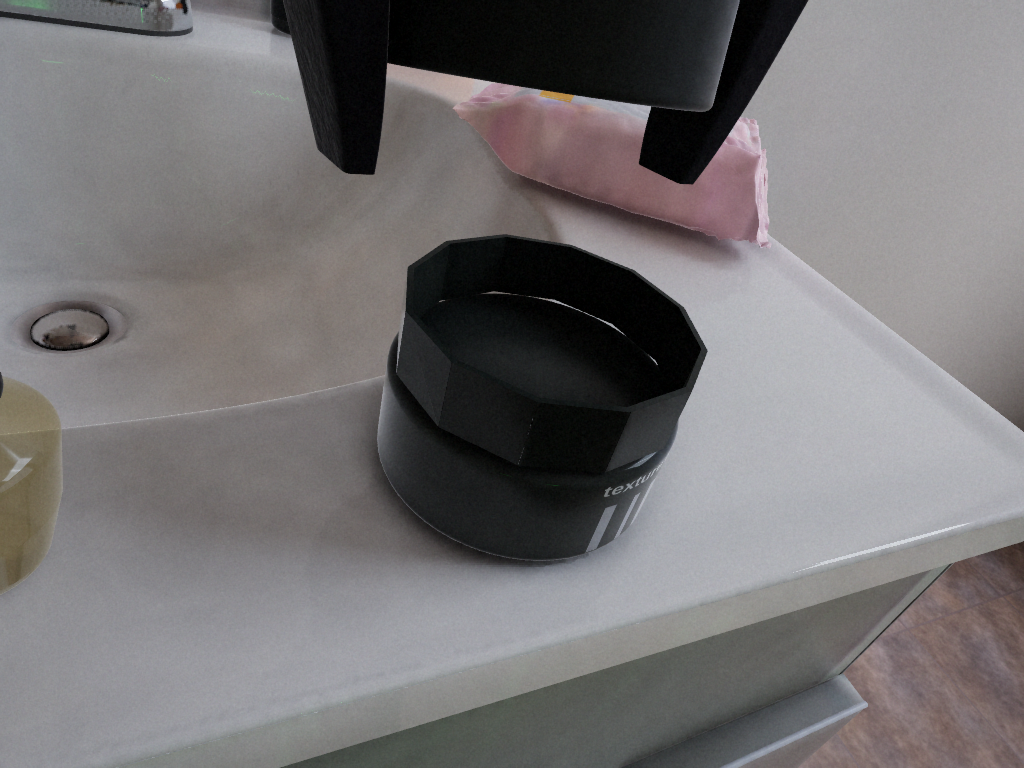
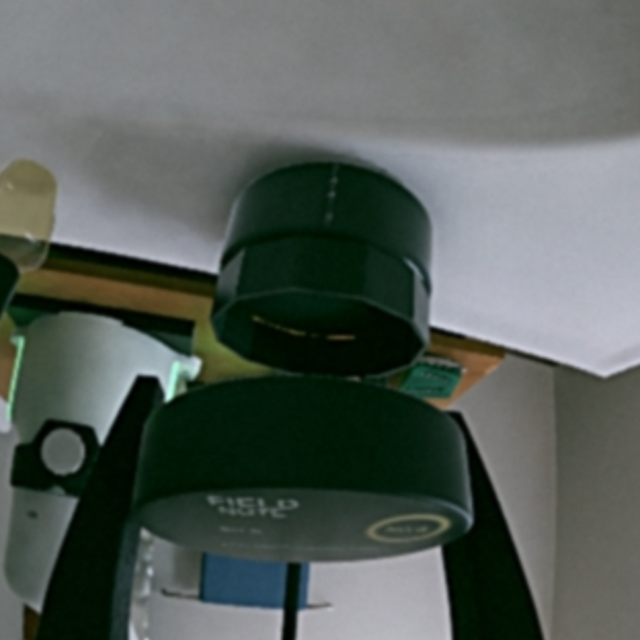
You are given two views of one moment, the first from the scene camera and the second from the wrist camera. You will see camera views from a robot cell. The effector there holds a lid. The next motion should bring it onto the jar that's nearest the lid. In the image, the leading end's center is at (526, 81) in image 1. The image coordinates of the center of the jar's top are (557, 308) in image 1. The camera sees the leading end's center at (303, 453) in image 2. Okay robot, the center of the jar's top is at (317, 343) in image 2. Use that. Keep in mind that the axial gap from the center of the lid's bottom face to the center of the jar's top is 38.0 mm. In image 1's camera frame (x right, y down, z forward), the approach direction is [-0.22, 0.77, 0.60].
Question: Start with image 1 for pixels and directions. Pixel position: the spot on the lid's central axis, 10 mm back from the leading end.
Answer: (534, 24)

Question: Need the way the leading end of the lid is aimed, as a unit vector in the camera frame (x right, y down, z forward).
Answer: [-0.15, 0.89, 0.43]

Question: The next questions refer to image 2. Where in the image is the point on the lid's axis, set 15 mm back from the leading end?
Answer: (302, 517)

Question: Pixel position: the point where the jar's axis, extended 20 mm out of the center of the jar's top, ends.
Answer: (310, 407)

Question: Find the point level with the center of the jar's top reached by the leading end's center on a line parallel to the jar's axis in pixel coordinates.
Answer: (319, 305)

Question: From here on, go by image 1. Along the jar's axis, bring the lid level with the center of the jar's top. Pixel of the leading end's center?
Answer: (488, 250)

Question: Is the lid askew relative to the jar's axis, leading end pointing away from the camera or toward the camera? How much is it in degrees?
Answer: toward, 11.4 degrees

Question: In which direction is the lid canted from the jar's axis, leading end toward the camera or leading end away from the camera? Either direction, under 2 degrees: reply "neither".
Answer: toward

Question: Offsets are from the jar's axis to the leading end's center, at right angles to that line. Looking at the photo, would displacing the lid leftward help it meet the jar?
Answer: No

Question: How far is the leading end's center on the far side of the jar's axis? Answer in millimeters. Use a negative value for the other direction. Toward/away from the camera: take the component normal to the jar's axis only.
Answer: 17.6

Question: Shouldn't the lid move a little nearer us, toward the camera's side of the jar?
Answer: Yes

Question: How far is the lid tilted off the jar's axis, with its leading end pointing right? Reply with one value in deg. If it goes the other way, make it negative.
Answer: 5.7
